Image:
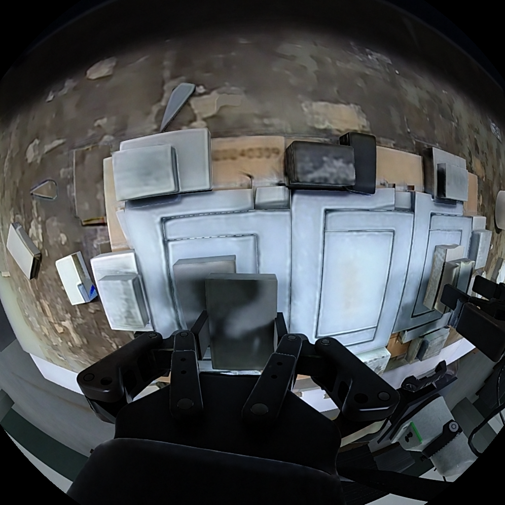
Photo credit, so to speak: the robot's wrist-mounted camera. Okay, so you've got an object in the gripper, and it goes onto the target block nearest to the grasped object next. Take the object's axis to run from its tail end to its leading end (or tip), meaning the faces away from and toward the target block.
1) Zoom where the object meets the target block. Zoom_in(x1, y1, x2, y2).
zoom_in(100, 200, 350, 450)
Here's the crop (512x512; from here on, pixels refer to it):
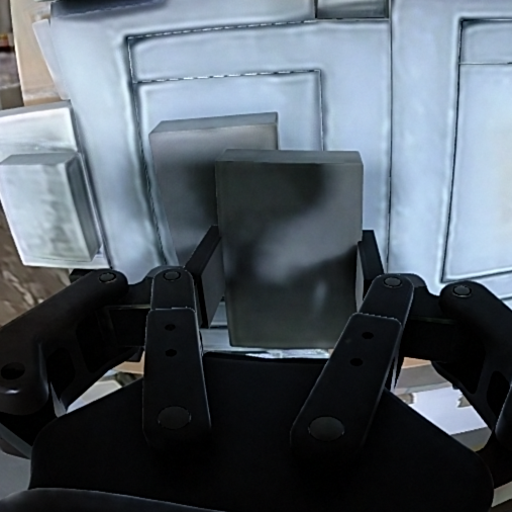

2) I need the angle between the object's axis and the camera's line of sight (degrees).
27 deg

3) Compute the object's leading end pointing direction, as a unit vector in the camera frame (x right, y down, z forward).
[0.03, -0.15, 0.99]

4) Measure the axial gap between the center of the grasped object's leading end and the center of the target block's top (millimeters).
11.7 mm

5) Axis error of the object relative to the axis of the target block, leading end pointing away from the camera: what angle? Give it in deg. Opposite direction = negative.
6

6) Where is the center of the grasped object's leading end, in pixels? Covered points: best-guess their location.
[293, 245]

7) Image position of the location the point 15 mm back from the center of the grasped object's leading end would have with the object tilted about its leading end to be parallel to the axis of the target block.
[294, 268]

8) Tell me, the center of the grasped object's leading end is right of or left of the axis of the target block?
right

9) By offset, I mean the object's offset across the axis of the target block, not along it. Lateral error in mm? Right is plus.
29.4 mm

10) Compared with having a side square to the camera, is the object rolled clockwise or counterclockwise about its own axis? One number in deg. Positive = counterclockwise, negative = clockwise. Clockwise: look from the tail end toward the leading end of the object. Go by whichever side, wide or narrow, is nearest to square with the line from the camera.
9

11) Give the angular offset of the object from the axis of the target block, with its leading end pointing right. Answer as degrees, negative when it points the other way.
5

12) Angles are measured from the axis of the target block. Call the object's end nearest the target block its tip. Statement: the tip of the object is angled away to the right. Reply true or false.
true

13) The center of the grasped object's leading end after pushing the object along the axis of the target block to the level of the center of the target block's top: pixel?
[293, 230]

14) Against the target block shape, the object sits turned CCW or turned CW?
CW

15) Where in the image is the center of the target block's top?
[223, 221]
